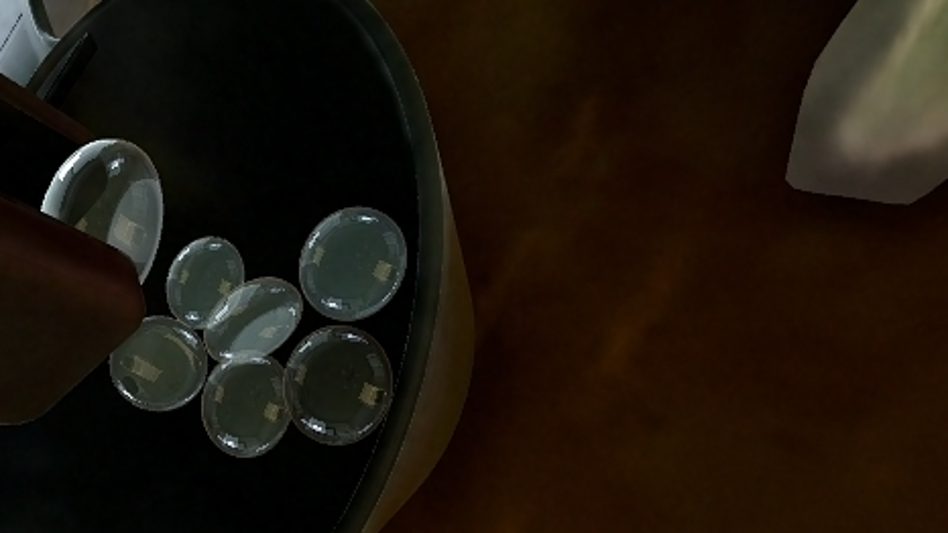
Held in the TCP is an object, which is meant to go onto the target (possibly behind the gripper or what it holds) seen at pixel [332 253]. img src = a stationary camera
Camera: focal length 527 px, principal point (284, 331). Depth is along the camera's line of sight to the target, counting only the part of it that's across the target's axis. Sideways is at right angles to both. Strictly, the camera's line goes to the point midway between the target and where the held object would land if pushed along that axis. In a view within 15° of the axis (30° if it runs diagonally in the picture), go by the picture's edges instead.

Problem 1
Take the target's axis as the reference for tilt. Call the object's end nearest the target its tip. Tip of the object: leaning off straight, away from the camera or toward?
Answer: Toward
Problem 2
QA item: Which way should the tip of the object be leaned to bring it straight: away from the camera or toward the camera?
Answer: The tip should be leaned 8° away from the camera.
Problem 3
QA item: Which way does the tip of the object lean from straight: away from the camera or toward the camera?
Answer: The tip leans 8° toward the camera.
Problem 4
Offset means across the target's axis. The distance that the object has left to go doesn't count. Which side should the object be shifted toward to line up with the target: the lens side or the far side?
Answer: the lens side
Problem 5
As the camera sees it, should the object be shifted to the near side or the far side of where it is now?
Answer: the near side
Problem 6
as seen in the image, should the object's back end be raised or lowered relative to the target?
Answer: it should be raised.
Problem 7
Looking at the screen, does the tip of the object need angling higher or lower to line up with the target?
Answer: Lower
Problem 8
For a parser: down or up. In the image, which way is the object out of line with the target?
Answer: down
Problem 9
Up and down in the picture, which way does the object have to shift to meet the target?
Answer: Up
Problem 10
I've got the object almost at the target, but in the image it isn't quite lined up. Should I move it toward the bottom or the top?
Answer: top
